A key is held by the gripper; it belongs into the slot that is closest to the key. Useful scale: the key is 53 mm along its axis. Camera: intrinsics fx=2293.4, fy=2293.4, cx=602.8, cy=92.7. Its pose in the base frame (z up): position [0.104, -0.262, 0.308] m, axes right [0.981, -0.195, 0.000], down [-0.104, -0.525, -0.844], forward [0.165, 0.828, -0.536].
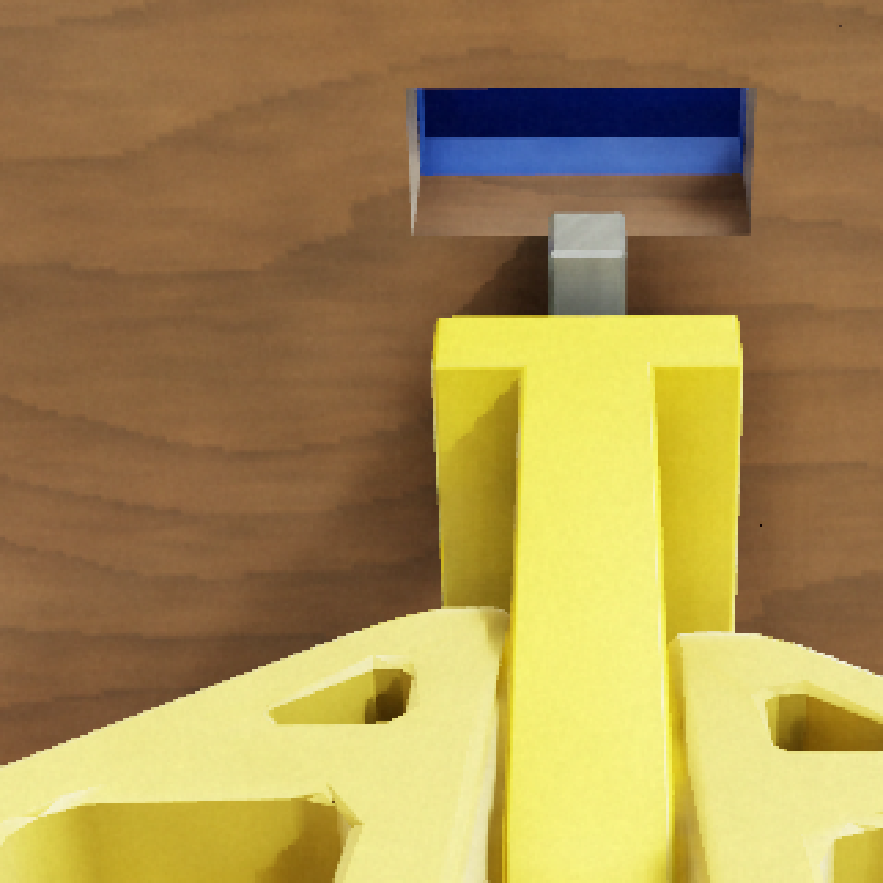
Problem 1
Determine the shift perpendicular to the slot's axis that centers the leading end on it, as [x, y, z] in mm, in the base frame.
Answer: [-0.3, 0.3, 10.6]
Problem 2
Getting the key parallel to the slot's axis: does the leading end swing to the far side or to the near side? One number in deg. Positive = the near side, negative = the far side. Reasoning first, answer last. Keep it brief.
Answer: If it were straight, the key would be seen about 37° from end-on
It's seen about 36° from end-on
Its back end leans 37 - 36 = 1° to the near side, so its leading end points to the far side
=> 1
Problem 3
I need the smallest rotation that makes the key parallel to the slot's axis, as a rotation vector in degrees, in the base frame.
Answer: [1, 0, 0]
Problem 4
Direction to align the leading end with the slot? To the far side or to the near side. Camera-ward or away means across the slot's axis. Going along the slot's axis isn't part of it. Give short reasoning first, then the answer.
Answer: Leading end at (588, 333), slot at (581, 162)
Gap along the axis ≈ 0.7 mm
Pushed straight in, it lands at (588, 325)
Its miss has a component of 163.0 px to the far side
Scale that way ≈ 15.37 px/mm
Offset = 163.0 / 15.37 = 10.6 mm
=> Near side
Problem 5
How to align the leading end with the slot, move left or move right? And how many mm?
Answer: Left, 0.4 mm
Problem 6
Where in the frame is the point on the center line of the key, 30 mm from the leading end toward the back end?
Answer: (589, 746)
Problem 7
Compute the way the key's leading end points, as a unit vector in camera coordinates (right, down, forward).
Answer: [-0.01, -0.50, 0.86]
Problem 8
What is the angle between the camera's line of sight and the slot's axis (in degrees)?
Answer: 33°
